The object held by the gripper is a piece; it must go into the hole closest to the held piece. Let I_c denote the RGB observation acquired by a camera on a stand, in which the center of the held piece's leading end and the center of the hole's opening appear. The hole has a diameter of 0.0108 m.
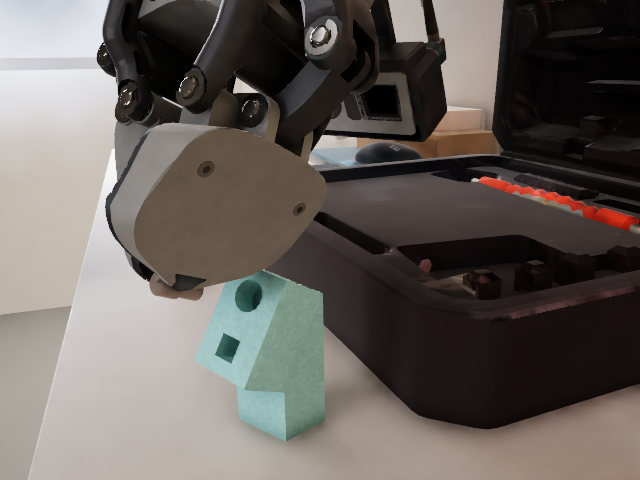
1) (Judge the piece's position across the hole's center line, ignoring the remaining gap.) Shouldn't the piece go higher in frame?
Yes
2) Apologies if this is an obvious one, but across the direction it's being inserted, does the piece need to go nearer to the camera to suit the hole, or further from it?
nearer
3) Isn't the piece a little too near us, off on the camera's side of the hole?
No
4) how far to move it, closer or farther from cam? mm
closer, 1.8 mm
